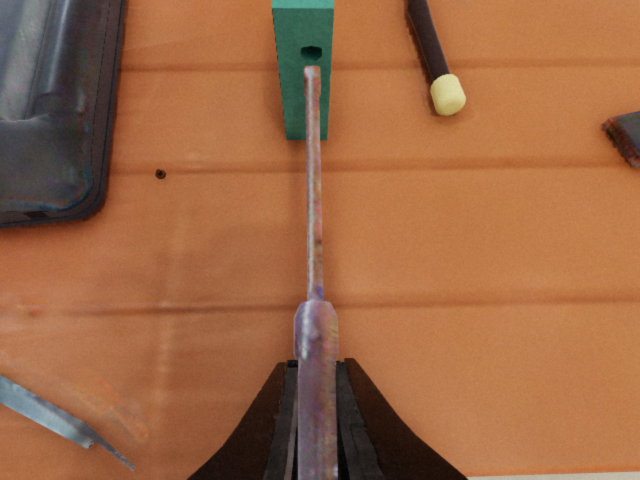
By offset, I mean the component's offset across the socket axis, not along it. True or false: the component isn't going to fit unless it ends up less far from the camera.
False
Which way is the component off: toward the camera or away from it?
Toward the camera, 2 mm.
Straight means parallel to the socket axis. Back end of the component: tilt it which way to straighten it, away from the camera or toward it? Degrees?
Toward the camera, 8°
